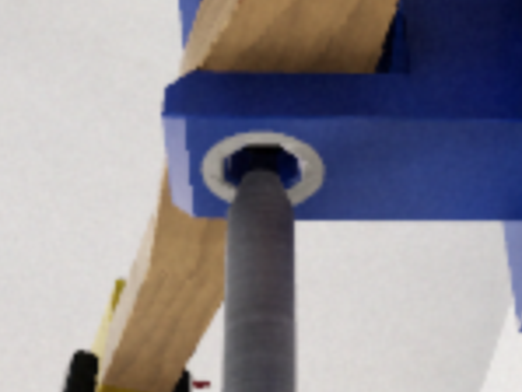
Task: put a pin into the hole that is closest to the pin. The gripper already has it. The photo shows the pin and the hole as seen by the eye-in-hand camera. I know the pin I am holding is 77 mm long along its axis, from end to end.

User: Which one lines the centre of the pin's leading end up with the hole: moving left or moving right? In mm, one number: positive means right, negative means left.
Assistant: 0

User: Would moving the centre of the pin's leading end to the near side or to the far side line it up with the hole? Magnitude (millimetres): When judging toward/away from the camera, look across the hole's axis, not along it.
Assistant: 1 mm to the far side

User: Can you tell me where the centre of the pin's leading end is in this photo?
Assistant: [261, 179]

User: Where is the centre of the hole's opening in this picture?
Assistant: [262, 171]

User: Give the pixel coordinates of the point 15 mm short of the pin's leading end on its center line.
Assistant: [260, 288]

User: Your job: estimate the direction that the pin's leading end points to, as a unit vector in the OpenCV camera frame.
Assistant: [0.04, -0.78, 0.63]

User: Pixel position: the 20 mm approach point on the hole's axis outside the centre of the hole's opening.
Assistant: [259, 312]

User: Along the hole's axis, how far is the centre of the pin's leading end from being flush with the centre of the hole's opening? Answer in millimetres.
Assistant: 2 mm

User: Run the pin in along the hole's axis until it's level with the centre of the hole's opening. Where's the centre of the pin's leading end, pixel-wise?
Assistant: [261, 167]

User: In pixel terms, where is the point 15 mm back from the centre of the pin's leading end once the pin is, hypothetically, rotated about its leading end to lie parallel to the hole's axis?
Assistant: [258, 284]
